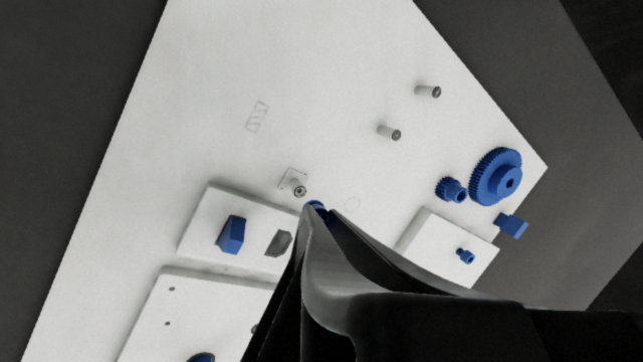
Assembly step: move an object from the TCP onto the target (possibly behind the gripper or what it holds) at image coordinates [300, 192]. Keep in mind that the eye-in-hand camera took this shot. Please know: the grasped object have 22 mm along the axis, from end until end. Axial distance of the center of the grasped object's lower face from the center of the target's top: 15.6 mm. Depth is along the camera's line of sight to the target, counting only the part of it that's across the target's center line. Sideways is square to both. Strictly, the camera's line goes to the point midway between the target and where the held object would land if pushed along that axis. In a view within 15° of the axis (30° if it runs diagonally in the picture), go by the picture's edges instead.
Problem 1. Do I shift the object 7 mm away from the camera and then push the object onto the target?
No. That move goes the wrong way. Swing the object's back end 13 deg away from the camera, pivoting on its leading end. Shift the object 7 mm toward the camera. Then slide it straight on.
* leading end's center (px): (313, 210)
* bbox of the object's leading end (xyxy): [301, 199, 324, 221]
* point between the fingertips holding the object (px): (316, 210)
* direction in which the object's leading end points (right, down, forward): [-0.25, -0.22, 0.94]
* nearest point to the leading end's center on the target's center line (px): (308, 203)
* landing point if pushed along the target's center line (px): (305, 199)
